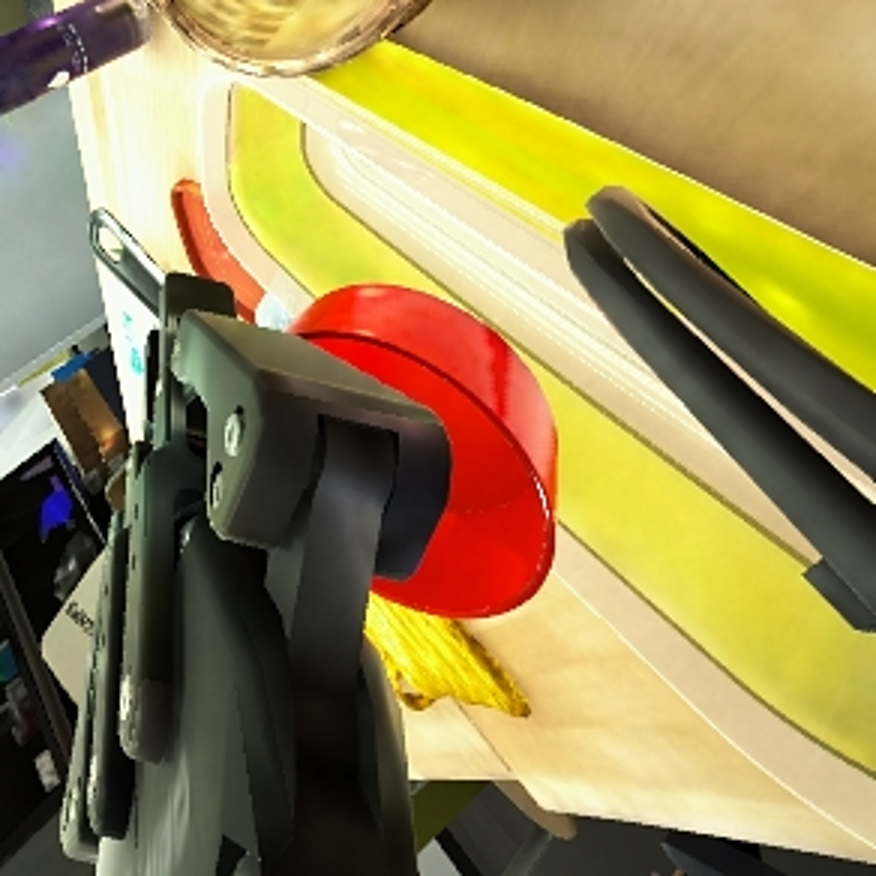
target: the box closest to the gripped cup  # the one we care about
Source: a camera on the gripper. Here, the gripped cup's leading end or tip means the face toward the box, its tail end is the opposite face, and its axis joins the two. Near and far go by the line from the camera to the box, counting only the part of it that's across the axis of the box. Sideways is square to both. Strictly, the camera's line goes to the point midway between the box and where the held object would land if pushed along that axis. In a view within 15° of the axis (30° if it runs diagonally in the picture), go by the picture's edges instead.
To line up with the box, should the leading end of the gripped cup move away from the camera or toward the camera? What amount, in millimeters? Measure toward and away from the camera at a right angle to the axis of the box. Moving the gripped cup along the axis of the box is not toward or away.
toward, 0.2 mm
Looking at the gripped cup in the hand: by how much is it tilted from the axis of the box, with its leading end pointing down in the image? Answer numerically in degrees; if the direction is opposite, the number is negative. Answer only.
-12
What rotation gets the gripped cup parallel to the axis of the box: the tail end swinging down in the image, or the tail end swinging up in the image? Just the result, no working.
up
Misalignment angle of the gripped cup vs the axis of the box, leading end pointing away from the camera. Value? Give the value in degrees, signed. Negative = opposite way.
28
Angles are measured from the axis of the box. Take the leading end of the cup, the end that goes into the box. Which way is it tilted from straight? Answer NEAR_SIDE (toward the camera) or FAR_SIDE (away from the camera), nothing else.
FAR_SIDE
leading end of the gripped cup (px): (406, 395)
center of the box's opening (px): (450, 357)
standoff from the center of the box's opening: 20.0 mm
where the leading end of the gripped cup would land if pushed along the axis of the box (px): (449, 356)
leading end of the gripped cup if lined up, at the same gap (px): (408, 396)
